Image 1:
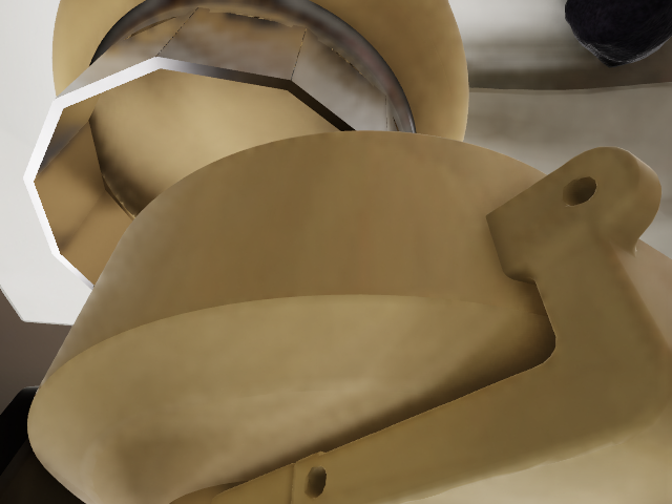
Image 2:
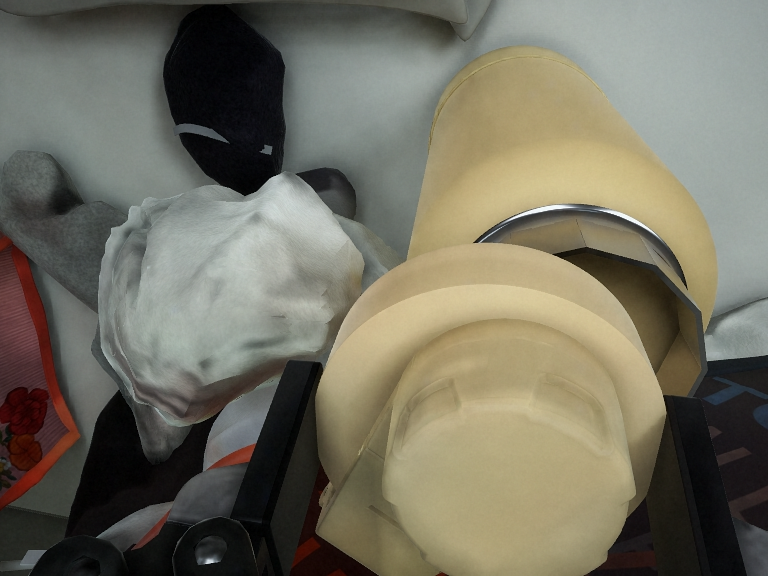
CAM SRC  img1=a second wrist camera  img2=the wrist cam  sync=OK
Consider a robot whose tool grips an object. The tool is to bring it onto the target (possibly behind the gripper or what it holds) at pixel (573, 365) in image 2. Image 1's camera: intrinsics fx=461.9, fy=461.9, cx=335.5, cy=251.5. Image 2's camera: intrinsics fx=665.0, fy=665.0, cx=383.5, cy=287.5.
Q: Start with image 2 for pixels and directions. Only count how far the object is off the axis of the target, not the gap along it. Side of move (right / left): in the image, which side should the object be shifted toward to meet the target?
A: Right

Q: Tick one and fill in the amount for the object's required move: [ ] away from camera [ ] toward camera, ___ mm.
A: Away from camera, 8.7 mm

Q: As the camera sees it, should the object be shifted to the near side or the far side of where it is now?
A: the far side
